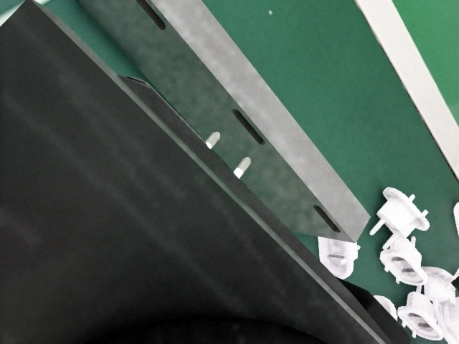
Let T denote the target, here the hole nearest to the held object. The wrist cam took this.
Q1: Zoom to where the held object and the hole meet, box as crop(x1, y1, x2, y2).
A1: crop(200, 60, 320, 180)
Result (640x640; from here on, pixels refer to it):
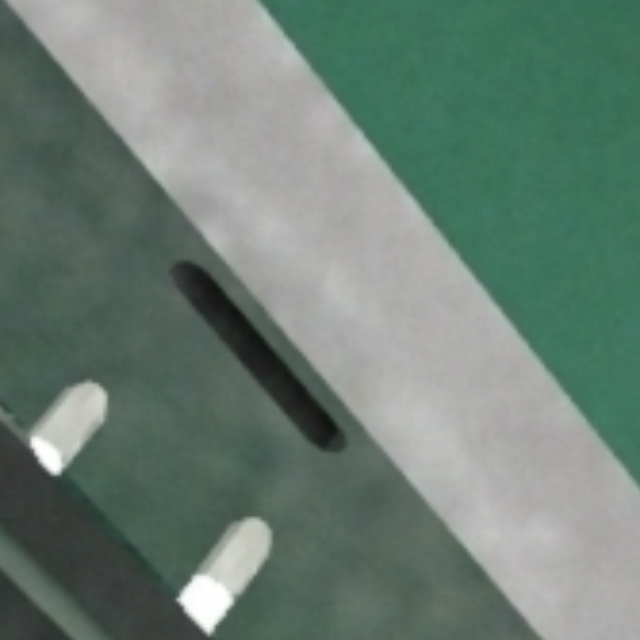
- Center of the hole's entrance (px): (259, 359)
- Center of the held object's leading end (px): (178, 459)
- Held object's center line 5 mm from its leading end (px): (144, 502)
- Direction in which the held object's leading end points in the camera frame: [0.55, -0.73, 0.40]
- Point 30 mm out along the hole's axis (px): (54, 602)
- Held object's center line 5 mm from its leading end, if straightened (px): (142, 501)
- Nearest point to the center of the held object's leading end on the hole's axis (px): (154, 483)
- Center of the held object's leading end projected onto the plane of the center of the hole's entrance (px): (286, 330)
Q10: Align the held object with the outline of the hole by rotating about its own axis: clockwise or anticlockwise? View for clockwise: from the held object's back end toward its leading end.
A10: Clockwise
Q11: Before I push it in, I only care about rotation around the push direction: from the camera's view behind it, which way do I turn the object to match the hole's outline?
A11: Clockwise
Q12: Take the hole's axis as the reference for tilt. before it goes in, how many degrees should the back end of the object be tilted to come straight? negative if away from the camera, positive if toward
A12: -3°
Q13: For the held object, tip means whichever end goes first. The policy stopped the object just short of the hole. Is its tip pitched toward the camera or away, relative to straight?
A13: Its tip is pitched away from the camera.
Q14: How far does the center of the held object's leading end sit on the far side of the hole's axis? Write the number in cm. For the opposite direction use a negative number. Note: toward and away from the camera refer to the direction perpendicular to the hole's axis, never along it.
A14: -0.69
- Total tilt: 3°
